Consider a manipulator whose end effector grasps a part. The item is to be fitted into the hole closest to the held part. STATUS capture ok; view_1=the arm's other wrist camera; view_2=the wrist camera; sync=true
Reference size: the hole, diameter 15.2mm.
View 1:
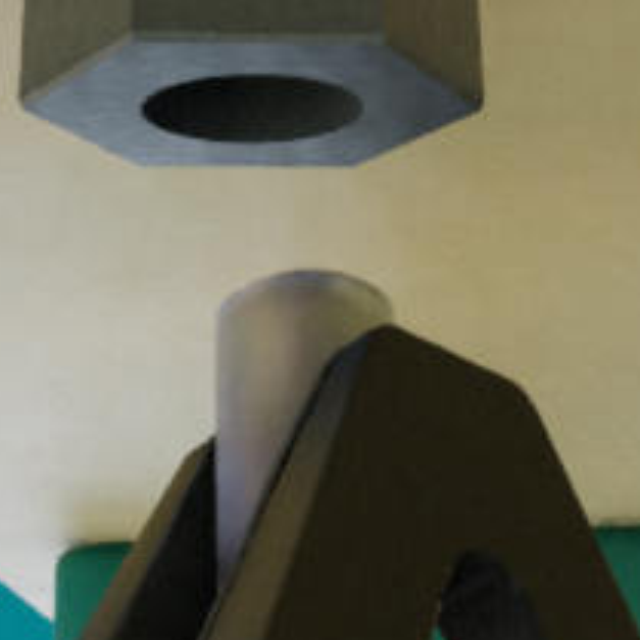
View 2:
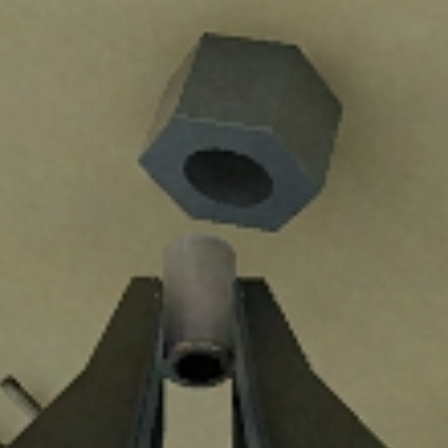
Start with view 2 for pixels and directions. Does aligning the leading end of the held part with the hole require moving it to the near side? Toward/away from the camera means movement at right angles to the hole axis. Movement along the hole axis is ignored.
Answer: Yes
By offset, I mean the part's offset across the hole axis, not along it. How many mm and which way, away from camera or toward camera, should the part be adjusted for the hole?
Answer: 5.7 mm toward the camera.
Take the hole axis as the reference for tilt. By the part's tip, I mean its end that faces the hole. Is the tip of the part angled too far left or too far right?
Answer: Too far left
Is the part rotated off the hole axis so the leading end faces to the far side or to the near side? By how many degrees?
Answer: 12° to the far side
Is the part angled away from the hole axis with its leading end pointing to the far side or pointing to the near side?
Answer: Far side
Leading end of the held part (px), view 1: (304, 311)
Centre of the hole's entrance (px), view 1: (252, 110)
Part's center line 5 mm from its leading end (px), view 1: (307, 380)
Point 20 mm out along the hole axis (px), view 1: (252, 414)
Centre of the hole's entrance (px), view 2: (227, 178)
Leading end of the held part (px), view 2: (199, 255)
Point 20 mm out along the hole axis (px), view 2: (196, 278)
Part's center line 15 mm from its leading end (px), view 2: (198, 328)
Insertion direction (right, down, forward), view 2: [0.25, -0.77, 0.58]
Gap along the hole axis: 12.5 mm
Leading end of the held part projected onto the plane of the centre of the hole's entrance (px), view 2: (218, 195)
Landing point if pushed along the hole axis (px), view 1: (301, 130)
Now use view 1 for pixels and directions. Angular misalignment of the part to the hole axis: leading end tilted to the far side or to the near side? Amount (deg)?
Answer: 17° to the far side
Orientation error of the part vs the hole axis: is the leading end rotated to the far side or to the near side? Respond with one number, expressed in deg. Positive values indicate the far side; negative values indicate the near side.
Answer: 17
